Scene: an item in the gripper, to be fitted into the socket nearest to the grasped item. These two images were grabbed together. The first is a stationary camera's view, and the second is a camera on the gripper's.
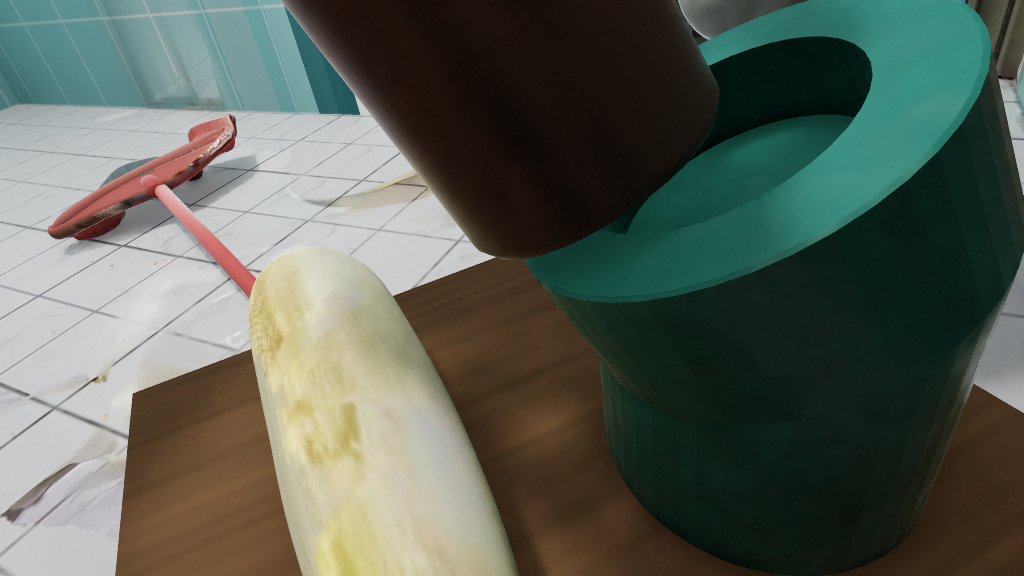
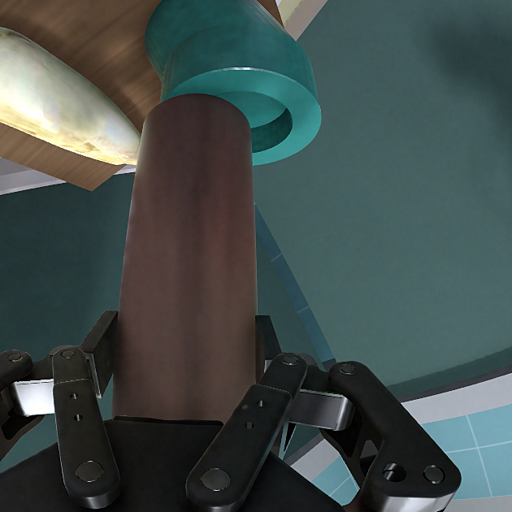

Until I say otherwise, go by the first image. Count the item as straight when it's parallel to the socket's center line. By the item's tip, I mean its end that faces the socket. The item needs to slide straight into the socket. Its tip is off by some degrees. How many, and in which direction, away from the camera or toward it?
6 degrees, toward the camera.
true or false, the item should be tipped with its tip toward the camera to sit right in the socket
false
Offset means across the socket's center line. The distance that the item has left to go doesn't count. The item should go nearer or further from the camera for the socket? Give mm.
Nearer, 2.2 mm.
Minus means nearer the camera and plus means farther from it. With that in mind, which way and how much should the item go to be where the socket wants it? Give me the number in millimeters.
-2.2 mm
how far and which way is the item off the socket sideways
25.8 mm left
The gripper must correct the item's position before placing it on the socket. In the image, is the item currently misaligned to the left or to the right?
To the left
